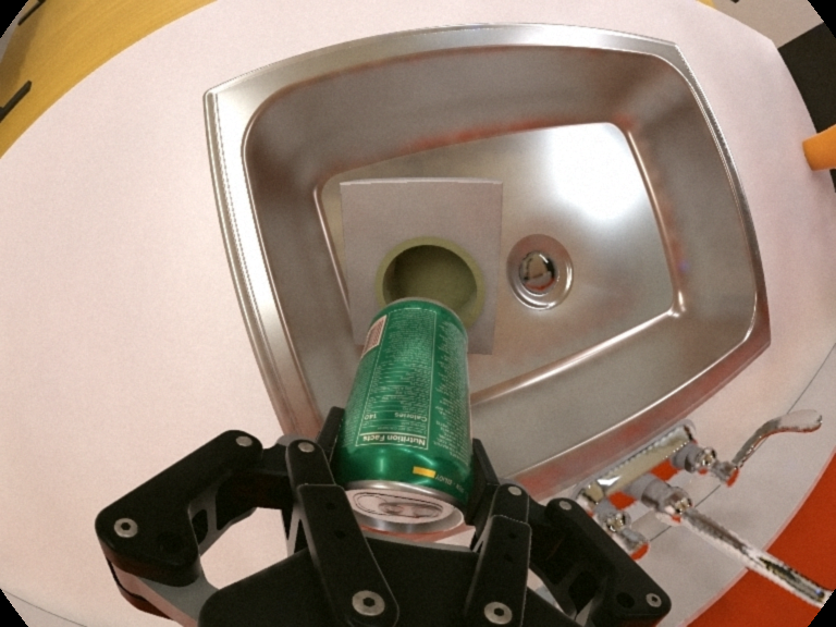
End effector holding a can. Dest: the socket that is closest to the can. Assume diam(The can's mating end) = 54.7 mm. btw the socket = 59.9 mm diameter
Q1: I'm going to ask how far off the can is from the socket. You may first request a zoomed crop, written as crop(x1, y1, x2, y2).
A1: crop(120, 130, 560, 570)
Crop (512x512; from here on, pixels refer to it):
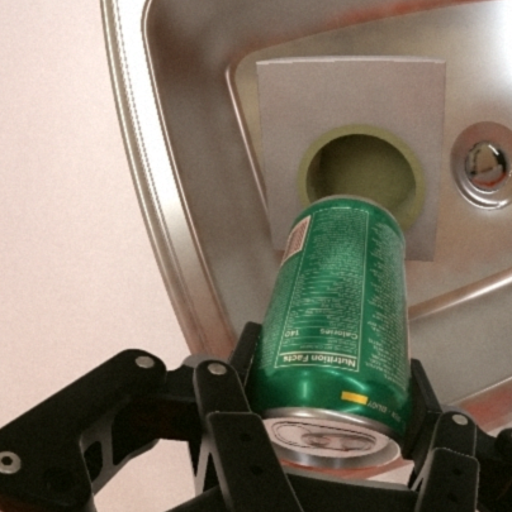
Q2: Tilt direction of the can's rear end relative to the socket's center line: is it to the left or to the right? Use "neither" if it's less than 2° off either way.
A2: right
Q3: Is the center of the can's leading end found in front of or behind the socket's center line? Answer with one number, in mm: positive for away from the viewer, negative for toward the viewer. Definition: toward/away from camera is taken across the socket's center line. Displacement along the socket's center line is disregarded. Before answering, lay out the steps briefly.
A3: Leading end at (347, 238), socket at (359, 188)
Gap along the axis ≈ 33.5 mm
Pushed straight in, it lands at (358, 209)
Its miss has a component of 20.8 px away from the viewer
Scale that way ≈ 1.68 px/mm
Offset = 20.8 / 1.68 = 12.4 mm
So: 12.4
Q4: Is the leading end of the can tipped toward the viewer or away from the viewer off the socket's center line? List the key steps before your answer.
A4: Leading end at (347, 238)
50 mm back along its center line: (336, 321)
If it were straight, that would be at (323, 301)
The difference has a component of 16.6 px away from the viewer
At about 1.99 px/mm, that's 16.6 / 1.99 = 8.3 mm
Its rear end leans asin(8.3 / 50) = 10° that way, so its leading end points toward the viewer
So: toward
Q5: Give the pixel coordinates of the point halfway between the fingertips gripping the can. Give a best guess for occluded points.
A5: (328, 358)
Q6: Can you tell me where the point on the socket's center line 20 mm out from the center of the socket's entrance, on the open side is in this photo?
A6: (353, 202)
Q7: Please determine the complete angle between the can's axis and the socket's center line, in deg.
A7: 13°
